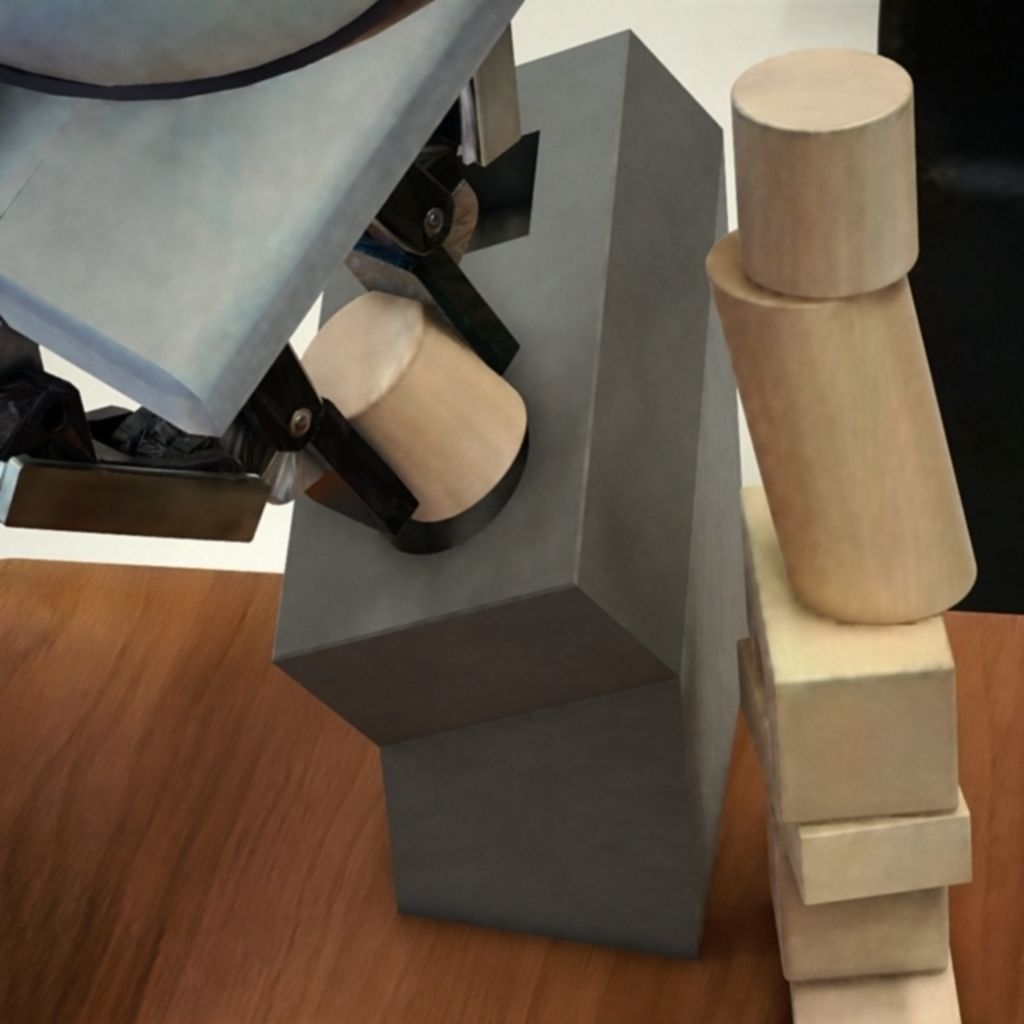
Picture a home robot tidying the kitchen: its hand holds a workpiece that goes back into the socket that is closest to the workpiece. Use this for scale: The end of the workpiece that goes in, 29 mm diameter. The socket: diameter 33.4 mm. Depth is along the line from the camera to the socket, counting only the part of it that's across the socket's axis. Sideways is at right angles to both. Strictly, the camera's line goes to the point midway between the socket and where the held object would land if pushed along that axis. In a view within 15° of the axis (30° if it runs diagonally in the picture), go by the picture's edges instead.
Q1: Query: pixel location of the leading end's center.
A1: (462, 454)
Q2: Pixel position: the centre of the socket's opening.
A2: (448, 470)
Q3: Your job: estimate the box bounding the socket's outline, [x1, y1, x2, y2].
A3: [370, 387, 528, 554]
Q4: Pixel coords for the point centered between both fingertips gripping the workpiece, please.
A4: (418, 425)
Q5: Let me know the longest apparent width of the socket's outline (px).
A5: 191 px
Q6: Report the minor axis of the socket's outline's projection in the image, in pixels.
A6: 129 px
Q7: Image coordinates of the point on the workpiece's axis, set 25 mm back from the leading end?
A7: (372, 372)
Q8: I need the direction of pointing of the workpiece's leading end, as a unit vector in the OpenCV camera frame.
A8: [0.60, 0.55, 0.58]
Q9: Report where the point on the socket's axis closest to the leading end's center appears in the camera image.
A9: (440, 462)
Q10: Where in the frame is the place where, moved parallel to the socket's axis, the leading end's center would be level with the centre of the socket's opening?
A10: (470, 461)
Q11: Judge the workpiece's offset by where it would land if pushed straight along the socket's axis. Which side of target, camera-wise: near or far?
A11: Near.
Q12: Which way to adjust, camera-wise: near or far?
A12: Far.
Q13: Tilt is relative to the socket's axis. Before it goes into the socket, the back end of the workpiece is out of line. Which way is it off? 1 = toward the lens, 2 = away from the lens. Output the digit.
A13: 2
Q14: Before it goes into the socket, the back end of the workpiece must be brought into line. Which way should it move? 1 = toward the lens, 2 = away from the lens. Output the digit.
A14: 1
